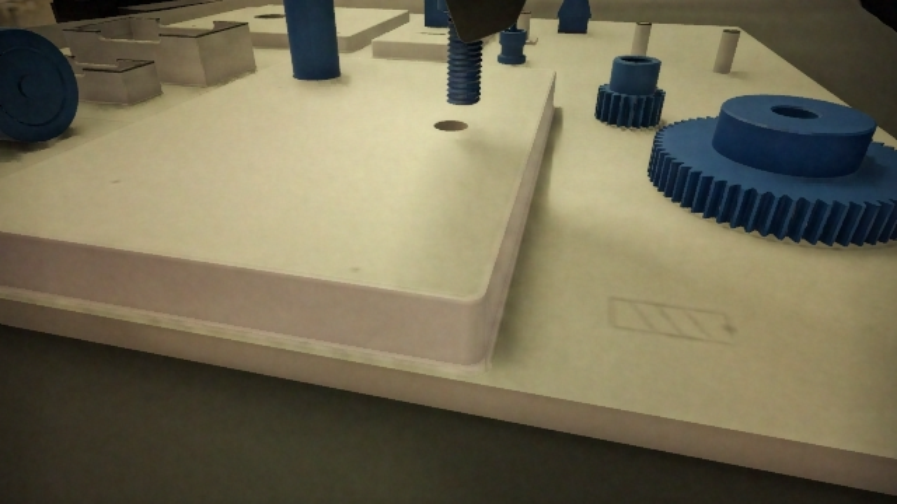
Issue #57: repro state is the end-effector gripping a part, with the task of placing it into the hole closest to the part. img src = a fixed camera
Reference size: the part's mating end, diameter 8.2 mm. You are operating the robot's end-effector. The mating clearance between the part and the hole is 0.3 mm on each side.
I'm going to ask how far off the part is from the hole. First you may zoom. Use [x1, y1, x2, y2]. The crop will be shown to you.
[390, 30, 550, 190]
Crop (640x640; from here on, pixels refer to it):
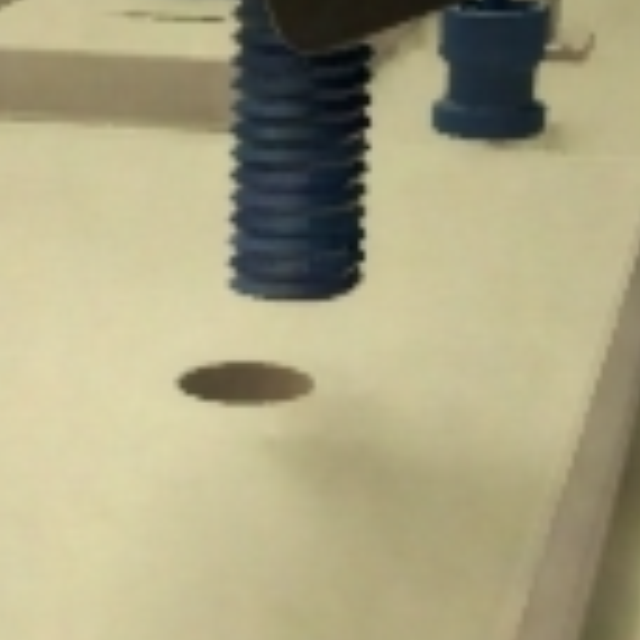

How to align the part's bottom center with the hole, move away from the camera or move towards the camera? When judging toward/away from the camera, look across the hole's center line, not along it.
Away

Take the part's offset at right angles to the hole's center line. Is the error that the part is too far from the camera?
No

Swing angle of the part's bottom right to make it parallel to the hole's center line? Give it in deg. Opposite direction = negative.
0.7

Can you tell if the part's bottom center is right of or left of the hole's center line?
Right

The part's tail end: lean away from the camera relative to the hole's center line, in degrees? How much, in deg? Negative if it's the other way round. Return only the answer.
0.9
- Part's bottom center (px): [295, 285]
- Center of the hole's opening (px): [245, 381]
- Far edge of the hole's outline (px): [246, 360]
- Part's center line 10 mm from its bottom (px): [300, 114]
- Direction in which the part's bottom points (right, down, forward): [-0.02, 0.86, 0.50]
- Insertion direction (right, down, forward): [-0.01, 0.86, 0.52]
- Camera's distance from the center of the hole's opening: 14.5 cm
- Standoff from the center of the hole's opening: 9 mm
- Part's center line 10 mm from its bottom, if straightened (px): [298, 114]
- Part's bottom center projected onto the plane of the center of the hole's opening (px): [292, 424]
